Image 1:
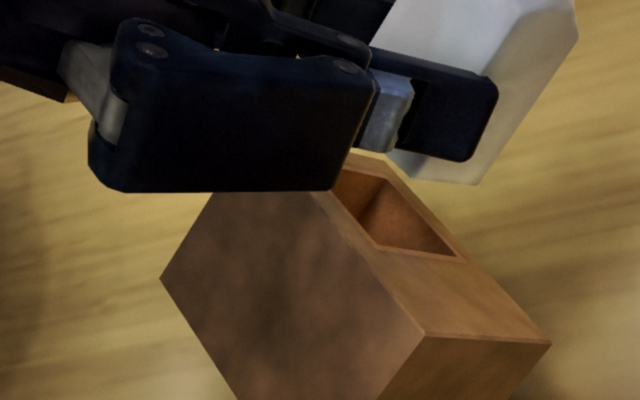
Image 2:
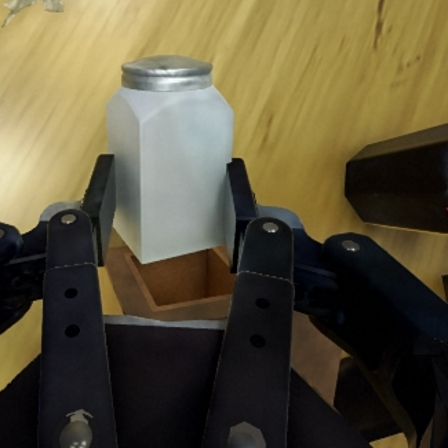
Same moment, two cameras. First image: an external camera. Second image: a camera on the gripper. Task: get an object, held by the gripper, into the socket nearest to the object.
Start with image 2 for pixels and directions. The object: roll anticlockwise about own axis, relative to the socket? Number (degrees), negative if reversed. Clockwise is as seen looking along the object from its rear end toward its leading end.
6.3

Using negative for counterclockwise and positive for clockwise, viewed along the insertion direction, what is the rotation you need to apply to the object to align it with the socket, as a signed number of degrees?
+6.3°

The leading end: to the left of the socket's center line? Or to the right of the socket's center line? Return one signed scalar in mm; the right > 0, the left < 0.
-8

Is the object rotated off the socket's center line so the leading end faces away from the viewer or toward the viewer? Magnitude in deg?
1.5° away

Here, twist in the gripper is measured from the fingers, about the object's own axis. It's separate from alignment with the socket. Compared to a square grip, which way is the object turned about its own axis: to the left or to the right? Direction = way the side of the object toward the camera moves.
Right

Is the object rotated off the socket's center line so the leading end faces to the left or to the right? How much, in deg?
1.0° right

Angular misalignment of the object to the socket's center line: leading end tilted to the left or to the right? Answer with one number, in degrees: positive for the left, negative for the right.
-1.0
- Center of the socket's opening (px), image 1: (382, 209)
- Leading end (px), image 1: (405, 147)
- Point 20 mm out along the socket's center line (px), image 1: (422, 152)
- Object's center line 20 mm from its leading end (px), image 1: (443, 87)
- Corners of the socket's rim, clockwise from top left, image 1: (305, 160), (386, 178), (458, 257), (377, 244)
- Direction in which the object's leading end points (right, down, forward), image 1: [-0.50, 0.79, 0.35]
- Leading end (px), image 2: (165, 233)
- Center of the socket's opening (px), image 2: (186, 271)
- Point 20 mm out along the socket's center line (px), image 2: (187, 225)
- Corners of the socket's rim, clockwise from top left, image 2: (130, 255), (208, 244), (250, 290), (156, 306)
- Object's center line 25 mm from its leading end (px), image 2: (166, 173)
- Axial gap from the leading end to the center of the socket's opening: 16 mm
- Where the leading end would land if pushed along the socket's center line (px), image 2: (164, 270)
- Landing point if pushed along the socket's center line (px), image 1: (373, 193)

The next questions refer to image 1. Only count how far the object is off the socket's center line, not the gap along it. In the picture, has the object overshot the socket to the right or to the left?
It has overshot to the left.

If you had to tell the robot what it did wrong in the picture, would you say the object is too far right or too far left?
I'd say it's too far left.
